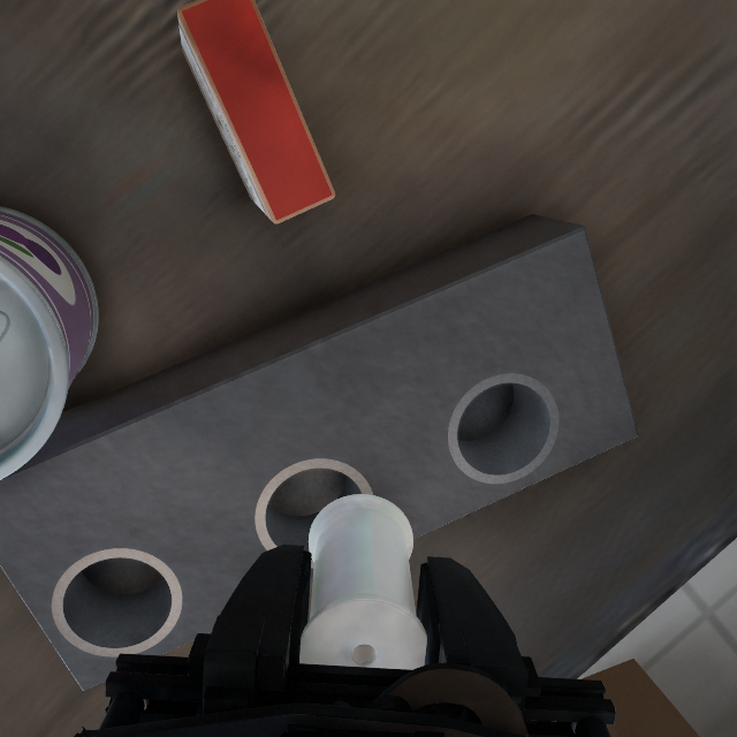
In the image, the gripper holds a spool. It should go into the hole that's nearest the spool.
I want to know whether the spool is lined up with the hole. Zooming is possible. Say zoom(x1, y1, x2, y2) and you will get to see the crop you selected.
zoom(190, 350, 520, 680)
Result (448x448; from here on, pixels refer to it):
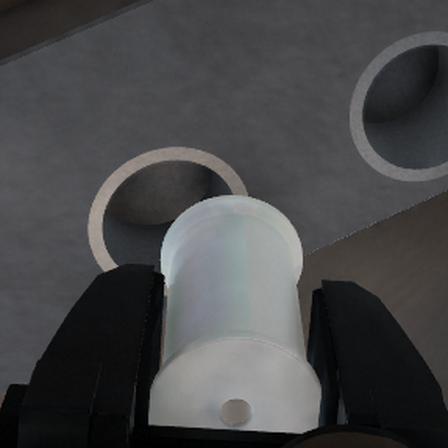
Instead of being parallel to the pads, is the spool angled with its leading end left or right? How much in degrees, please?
left, 1.3°
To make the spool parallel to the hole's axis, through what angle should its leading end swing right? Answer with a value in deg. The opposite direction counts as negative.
-11.1
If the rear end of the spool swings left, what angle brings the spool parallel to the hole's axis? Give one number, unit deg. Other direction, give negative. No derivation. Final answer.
-11.1
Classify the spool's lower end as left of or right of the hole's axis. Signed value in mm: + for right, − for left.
+9.7
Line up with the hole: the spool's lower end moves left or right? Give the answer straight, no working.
left
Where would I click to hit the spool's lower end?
(231, 257)
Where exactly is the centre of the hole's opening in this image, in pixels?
(170, 223)
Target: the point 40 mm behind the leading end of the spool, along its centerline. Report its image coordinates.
(235, 382)
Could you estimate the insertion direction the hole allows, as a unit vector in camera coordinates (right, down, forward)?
[-0.22, -0.29, 0.93]
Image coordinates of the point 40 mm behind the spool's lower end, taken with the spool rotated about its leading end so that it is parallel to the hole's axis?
(279, 373)
